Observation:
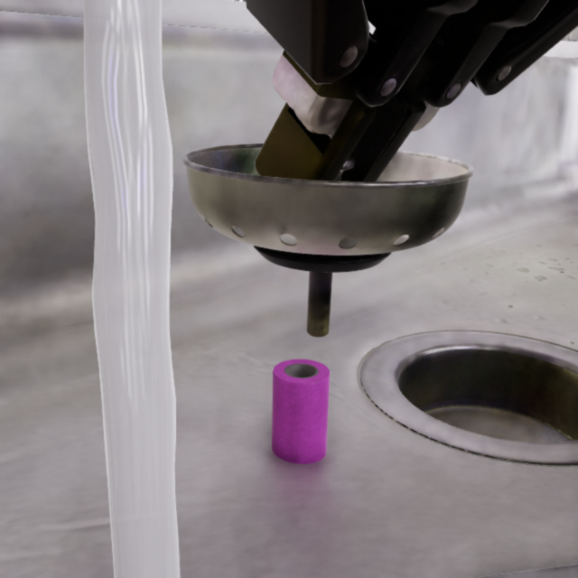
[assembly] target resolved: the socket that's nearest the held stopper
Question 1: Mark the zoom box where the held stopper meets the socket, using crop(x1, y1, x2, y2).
crop(280, 220, 450, 390)
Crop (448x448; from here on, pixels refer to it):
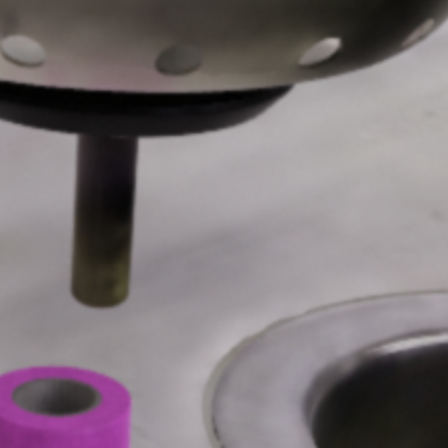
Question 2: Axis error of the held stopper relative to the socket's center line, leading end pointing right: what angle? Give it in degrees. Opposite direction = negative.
-1
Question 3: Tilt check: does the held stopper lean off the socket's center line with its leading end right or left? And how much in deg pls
left, 1 degree
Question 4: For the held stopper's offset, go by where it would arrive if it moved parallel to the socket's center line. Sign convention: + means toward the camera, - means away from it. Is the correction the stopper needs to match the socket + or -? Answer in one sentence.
The correction is +.
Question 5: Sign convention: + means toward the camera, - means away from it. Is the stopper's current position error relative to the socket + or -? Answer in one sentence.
The error is -.
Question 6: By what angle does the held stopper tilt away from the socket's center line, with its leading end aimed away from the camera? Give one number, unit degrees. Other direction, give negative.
0
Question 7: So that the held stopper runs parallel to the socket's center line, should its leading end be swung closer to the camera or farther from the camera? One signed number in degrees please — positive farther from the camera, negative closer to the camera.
0
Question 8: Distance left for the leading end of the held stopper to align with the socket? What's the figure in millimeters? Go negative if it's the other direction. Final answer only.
4.4
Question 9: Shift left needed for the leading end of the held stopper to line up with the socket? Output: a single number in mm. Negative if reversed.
4.4
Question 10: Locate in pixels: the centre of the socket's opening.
[56, 396]
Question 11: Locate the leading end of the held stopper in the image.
[99, 301]
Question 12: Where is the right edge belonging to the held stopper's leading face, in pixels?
[129, 302]
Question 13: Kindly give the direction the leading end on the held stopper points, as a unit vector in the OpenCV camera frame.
[-0.03, 0.95, 0.32]
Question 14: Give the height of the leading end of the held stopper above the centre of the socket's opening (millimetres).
10.0 mm
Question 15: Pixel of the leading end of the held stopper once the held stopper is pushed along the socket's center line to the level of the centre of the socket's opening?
[96, 381]
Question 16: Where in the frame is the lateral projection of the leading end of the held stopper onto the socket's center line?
[59, 315]
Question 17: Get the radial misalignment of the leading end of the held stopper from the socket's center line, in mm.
6.4 mm
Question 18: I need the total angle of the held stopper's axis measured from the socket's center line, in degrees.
1 degree
